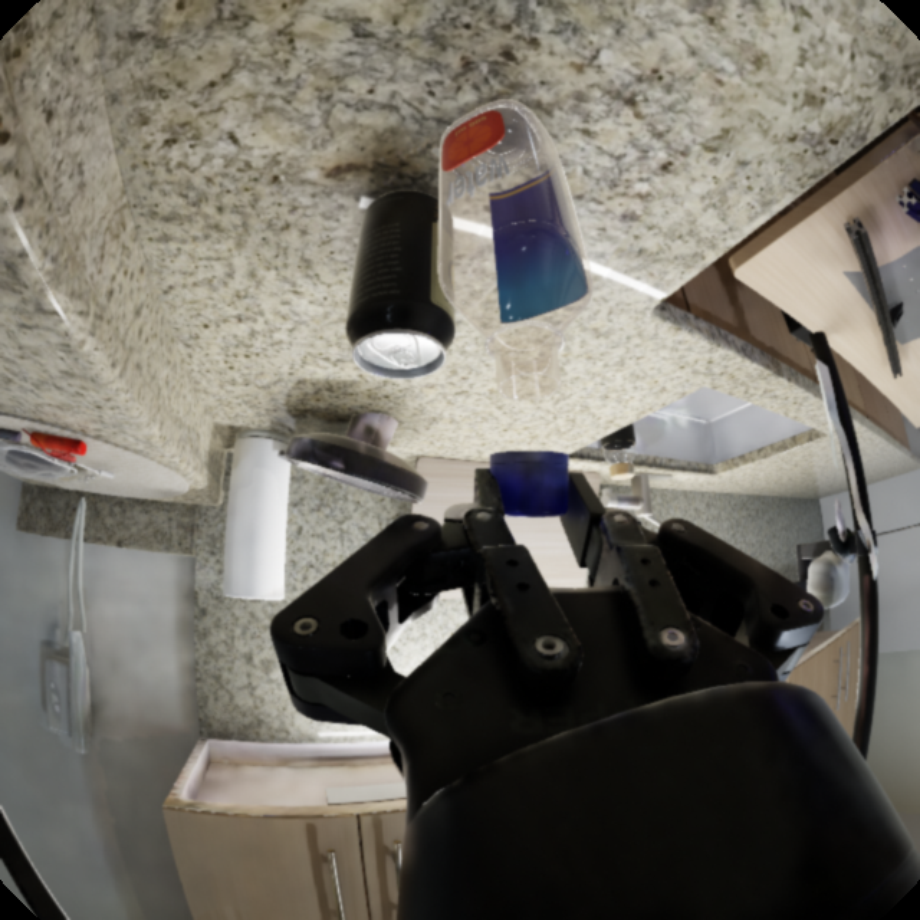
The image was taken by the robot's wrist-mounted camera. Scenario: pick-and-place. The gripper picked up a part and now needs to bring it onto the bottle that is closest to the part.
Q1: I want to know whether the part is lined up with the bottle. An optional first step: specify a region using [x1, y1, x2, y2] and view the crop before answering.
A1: [410, 340, 630, 560]
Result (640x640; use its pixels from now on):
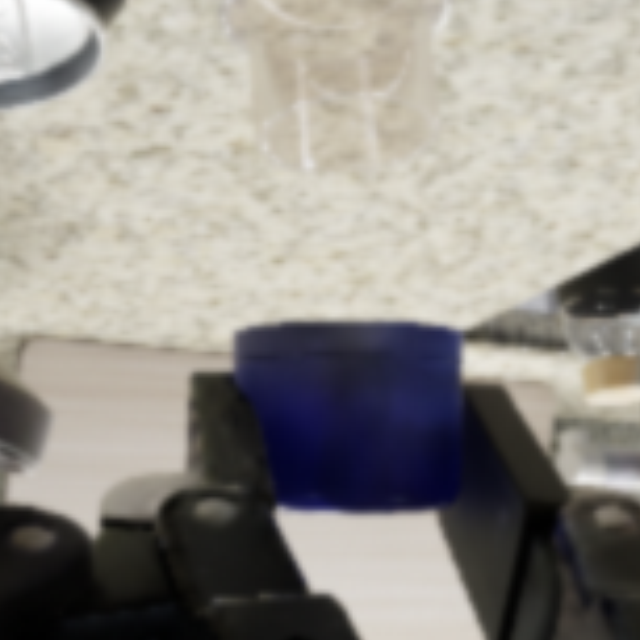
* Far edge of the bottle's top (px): (351, 173)
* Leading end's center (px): (347, 333)

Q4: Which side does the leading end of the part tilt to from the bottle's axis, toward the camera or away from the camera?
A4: Toward

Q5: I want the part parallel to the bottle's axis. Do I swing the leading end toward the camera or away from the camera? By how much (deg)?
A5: Away, 10°
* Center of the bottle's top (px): (348, 134)
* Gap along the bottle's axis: 25 mm
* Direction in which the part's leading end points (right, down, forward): [0.01, -1.00, 0.10]
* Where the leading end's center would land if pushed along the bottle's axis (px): (334, 160)

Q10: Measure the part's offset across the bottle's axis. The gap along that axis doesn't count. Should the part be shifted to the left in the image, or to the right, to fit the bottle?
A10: It should be shifted to the right.

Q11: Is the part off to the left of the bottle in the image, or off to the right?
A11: It's off to the left.

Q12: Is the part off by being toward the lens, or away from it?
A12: Away from the lens, 8 mm.

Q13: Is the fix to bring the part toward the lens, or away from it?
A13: Toward the lens, 8 mm.
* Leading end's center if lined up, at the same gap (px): (363, 313)
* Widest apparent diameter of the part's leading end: 230 px
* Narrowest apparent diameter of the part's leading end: 26 px
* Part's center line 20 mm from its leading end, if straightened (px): (356, 482)

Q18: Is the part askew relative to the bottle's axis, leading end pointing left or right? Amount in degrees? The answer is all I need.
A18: Right, 4°

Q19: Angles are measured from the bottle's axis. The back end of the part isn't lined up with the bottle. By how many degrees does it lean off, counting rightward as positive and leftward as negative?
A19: -4°
